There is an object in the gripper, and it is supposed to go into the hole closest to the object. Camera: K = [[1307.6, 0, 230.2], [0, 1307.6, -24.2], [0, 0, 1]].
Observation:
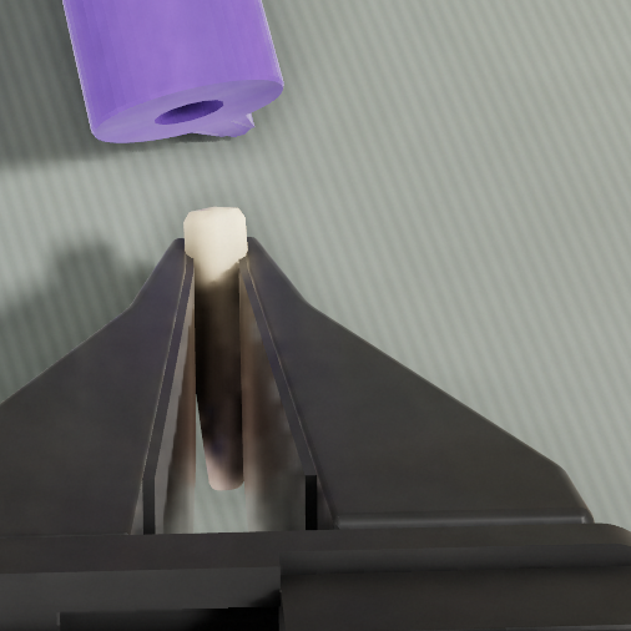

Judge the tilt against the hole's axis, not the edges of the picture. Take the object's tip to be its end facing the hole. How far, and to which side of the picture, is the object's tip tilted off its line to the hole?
10° to the right
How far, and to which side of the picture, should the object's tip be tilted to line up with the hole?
10° to the left
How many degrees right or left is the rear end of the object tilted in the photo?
10° left.
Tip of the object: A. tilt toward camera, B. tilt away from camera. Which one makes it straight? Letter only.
B
